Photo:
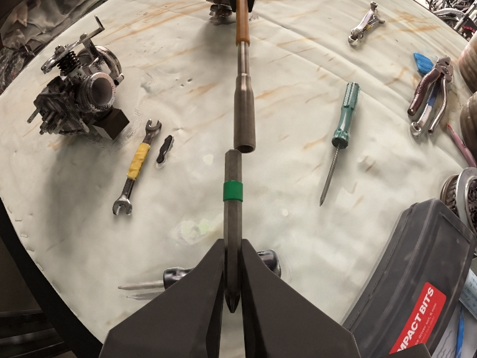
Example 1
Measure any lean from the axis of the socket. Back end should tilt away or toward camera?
away

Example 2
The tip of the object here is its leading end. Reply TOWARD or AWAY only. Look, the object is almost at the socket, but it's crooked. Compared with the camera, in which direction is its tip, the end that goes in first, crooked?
AWAY

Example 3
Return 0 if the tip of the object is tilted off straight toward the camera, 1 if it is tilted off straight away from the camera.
1

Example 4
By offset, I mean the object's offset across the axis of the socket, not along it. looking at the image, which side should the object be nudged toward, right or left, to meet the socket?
right
